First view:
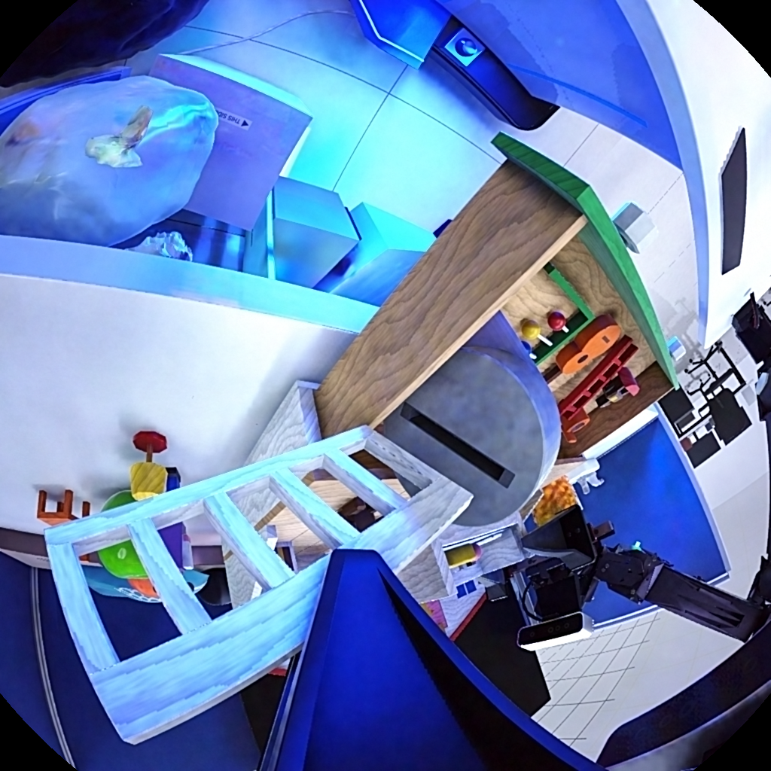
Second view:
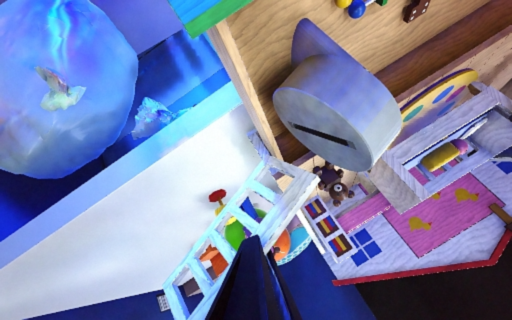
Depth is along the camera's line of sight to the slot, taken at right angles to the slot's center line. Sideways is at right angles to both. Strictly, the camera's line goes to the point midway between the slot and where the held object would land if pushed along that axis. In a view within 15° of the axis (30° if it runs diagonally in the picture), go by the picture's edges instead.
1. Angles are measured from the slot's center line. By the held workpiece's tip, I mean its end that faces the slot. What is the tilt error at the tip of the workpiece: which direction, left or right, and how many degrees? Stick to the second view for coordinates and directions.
Left, 3°
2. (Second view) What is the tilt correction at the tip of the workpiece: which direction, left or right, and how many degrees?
Right, 3°
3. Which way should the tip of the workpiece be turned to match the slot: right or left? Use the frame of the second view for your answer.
Right
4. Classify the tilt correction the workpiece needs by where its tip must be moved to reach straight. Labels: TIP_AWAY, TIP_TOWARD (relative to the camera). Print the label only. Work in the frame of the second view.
TIP_TOWARD
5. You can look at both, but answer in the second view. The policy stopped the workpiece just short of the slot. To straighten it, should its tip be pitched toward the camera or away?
Its tip should be pitched toward the camera.
